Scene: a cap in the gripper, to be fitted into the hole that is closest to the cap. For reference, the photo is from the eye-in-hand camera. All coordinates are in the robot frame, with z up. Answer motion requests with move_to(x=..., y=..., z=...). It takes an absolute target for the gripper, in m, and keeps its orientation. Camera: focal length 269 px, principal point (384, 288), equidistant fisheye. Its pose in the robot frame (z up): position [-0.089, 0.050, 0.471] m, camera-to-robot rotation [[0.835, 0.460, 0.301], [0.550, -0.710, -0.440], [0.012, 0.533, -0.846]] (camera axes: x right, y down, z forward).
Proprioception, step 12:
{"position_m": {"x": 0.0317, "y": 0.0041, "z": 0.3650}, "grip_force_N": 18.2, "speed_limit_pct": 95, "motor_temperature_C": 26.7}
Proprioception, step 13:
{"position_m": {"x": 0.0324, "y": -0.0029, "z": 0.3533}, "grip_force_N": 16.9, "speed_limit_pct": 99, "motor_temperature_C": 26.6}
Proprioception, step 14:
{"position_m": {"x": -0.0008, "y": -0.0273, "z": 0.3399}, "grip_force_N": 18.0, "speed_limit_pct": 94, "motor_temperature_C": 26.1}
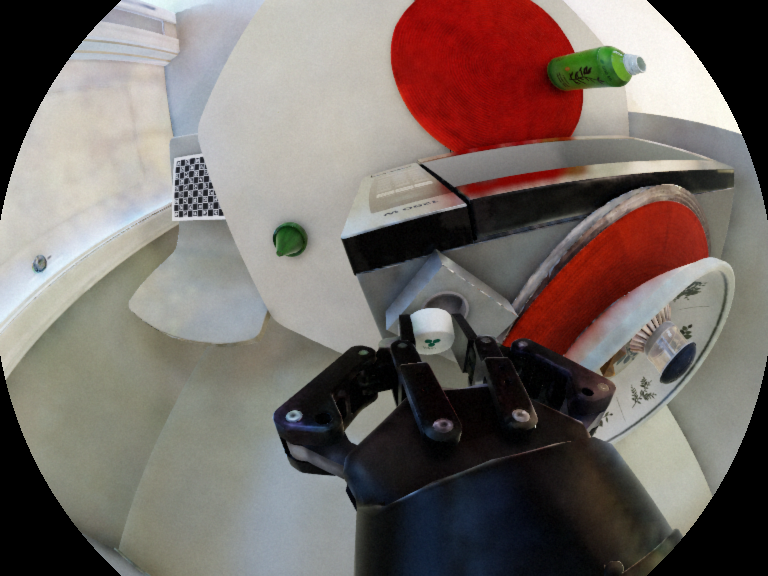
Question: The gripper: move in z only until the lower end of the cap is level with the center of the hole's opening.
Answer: move_to(x=-0.0008, y=-0.0273, z=0.3311)
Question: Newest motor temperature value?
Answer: 26.1 C
